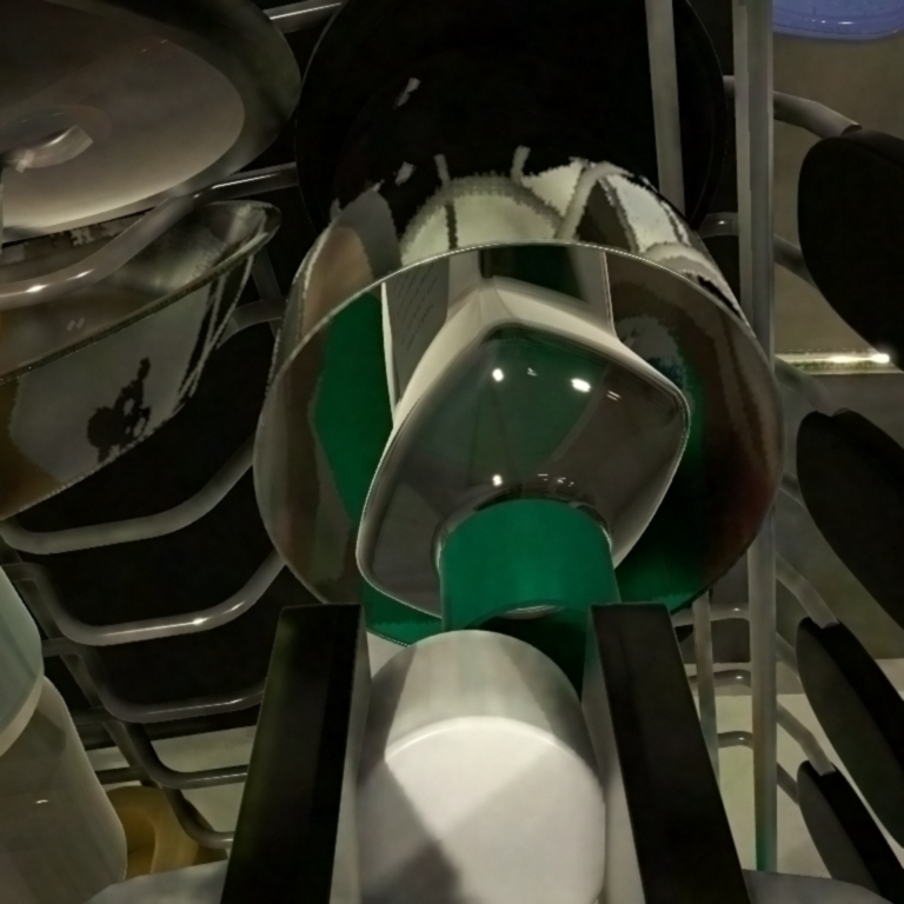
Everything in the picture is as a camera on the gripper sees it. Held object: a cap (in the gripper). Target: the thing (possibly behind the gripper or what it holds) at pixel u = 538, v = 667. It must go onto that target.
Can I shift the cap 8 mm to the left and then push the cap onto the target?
Not yet. That move goes the wrong way. Tilt the cap's rear end 2° to the left and 24° further from the camera, pivoting on its leading end. Move the cap 8 mm to the right. Then push it straight on.
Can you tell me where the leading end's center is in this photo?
x=468, y=738
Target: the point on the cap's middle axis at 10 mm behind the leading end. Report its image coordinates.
x=473, y=793
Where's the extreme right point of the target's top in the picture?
x=634, y=659
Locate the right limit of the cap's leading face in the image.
x=585, y=727
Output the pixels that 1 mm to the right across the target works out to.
9.4
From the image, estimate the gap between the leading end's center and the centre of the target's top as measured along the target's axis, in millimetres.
9
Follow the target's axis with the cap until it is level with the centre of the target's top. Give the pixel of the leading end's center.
x=465, y=670
